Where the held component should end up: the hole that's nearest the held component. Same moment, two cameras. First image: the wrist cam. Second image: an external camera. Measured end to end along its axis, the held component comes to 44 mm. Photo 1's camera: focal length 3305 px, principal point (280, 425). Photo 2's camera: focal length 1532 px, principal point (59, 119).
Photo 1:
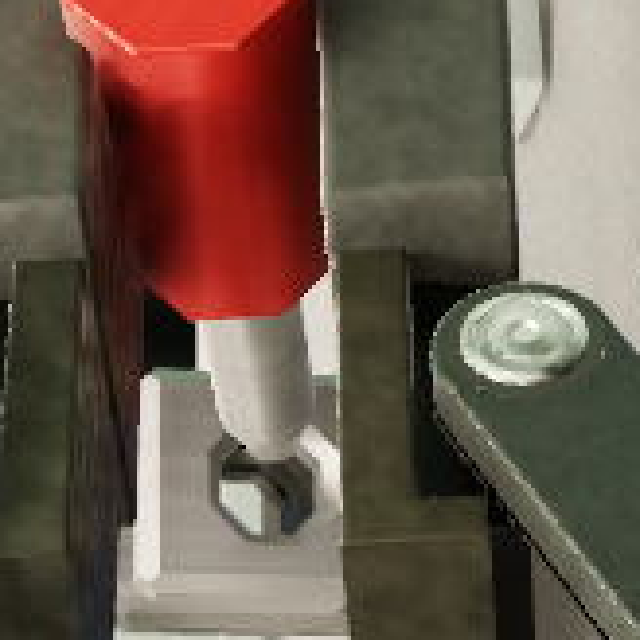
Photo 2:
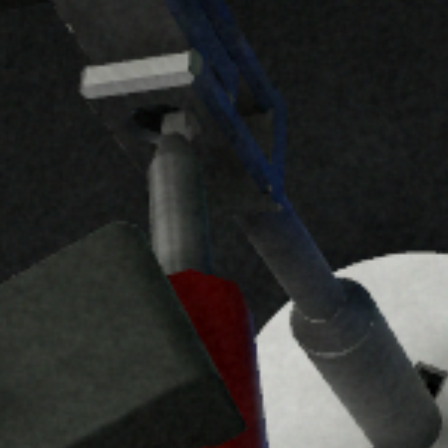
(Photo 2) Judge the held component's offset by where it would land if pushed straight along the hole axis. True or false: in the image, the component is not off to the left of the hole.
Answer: True
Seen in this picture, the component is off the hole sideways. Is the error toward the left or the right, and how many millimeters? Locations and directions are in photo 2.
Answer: Toward the right, 1.2 mm
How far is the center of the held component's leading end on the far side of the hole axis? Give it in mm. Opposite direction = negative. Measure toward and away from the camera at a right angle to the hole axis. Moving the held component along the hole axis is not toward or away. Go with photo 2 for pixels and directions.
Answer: -1.0
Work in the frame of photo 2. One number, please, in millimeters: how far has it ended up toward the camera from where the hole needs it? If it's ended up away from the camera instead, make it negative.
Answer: +1.0 mm
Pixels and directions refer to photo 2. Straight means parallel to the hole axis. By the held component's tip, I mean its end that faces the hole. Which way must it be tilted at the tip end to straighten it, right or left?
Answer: right
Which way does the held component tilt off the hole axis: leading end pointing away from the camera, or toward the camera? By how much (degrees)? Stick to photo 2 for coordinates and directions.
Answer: 20° away
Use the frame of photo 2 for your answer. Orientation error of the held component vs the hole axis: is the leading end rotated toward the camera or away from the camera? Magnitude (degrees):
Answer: 20° away
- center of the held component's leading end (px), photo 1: (273, 441)
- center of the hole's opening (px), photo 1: (274, 479)
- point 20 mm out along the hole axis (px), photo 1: (358, 383)
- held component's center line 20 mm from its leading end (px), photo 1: (238, 245)
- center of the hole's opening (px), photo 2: (162, 124)
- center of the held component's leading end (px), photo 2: (173, 141)
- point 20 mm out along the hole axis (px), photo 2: (143, 319)
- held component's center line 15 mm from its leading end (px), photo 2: (181, 255)
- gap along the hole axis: 2.4 mm
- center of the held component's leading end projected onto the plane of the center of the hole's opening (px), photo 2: (175, 119)
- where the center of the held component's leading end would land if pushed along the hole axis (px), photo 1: (265, 451)
